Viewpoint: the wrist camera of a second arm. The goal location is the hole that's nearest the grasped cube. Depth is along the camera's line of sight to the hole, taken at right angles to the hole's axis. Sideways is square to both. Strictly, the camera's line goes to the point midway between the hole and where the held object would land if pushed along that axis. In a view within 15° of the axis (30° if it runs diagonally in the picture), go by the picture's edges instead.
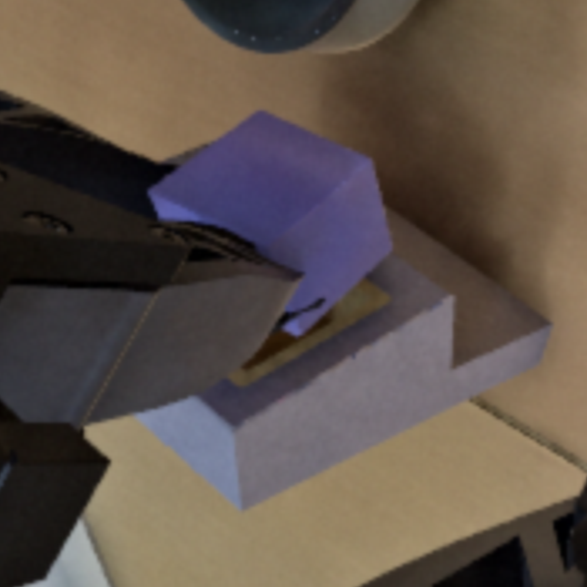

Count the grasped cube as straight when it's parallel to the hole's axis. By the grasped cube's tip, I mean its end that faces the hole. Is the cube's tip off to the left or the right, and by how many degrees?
The right, 9.1°
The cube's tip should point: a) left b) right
a
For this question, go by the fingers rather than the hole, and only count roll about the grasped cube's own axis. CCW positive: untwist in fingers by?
-9.9°
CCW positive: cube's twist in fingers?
+9.9°
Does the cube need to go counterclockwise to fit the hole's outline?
No
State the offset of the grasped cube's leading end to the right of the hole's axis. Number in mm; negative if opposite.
6.1
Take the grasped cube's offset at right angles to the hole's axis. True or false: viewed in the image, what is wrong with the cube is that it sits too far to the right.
True
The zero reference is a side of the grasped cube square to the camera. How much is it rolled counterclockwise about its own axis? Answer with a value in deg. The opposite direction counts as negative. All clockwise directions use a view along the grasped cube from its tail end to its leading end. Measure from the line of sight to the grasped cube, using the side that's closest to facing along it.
34.3
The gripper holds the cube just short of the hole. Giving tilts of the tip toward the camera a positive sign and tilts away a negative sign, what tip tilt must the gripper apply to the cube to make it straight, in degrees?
+5.5°
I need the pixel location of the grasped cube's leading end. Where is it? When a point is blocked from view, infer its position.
x=294, y=265
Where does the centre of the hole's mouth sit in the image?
x=263, y=296
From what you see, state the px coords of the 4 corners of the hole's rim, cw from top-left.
x=148, y=293, x=280, y=229, x=373, y=299, x=244, y=372
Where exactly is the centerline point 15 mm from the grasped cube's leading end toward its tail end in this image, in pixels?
x=278, y=219
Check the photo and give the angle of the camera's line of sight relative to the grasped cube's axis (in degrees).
42.7
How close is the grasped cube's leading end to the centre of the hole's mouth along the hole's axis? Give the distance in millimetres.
7.3 mm
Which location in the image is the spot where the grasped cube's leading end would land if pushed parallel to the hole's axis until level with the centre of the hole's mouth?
x=295, y=290
